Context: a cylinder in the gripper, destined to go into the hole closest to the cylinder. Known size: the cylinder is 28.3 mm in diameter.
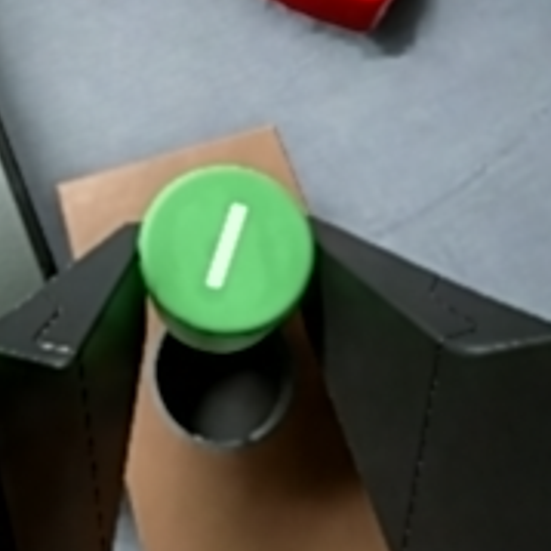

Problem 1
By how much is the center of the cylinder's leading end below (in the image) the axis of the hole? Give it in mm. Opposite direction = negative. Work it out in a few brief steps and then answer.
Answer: Bottom at x=217, y=282, hole at x=223, y=369
Gap along the axis ≈ 9.0 mm
Pushed straight in, it lands at x=215, y=291
Its miss has a component of 78.3 px up in the image
Scale that way ≈ 4.73 px/mm
Offset = 78.3 / 4.73 = 16.6 mm
So: -16.6
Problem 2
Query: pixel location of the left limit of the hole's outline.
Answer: x=154, y=369
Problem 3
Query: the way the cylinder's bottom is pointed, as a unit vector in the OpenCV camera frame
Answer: [0.03, 0.36, 0.93]
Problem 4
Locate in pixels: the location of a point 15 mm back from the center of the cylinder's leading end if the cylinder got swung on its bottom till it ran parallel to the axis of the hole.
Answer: x=222, y=263
